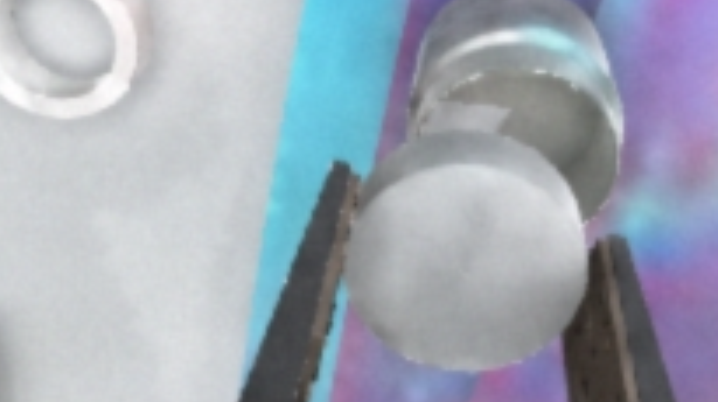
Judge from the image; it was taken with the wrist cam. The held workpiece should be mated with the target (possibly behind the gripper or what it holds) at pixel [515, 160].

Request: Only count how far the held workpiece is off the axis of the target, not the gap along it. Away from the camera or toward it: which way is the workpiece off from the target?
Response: away

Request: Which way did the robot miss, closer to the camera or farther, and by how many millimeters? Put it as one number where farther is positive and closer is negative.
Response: +13.5 mm

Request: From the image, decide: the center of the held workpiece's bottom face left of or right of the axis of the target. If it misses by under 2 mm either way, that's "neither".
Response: left

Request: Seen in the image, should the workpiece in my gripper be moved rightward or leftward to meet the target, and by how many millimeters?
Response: Rightward, 11.0 mm

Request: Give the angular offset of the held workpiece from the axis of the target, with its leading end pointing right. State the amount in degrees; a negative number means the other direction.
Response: -1

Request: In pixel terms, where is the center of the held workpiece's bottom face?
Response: (464, 229)

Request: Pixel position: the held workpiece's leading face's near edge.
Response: (463, 126)

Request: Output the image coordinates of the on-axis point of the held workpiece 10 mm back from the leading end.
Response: (464, 257)

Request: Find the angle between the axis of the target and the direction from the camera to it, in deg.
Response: 30

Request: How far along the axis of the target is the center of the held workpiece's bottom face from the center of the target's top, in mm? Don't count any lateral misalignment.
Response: 6.1 mm

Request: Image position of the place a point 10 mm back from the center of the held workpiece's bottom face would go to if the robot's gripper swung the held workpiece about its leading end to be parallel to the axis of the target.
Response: (463, 257)

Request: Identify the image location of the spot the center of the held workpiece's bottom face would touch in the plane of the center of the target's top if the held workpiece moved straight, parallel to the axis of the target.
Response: (465, 213)
